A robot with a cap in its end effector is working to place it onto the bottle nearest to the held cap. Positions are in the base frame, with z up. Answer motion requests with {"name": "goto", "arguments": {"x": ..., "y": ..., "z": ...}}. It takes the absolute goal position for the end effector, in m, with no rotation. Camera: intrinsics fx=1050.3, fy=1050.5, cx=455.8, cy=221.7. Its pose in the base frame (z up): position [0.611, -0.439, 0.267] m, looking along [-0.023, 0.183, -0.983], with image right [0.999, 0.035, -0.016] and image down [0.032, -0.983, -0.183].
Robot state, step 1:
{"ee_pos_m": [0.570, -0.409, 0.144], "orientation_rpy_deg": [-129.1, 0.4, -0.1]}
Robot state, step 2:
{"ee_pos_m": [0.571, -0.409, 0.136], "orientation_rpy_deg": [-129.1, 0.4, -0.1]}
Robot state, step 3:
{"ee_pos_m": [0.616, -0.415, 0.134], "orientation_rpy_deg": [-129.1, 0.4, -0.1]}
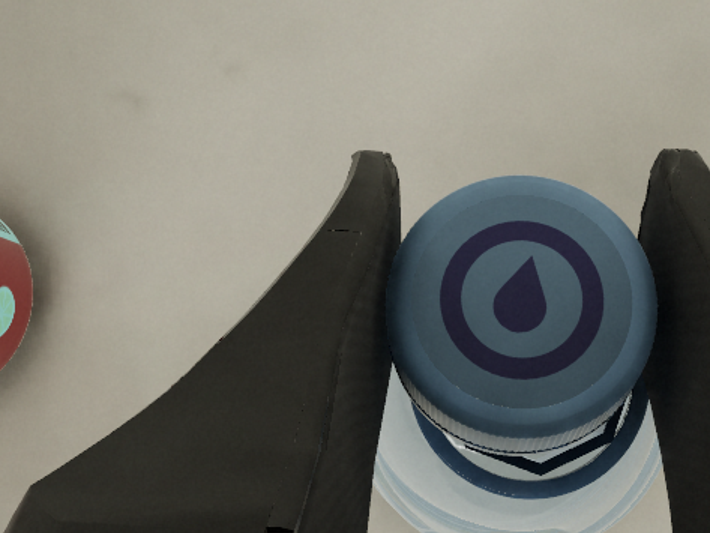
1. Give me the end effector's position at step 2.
[0.571, -0.409, 0.136]
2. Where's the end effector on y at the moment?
-0.415
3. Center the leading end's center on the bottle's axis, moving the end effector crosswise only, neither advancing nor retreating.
{"name": "goto", "arguments": {"x": 0.618, "y": -0.420, "z": 0.134}}
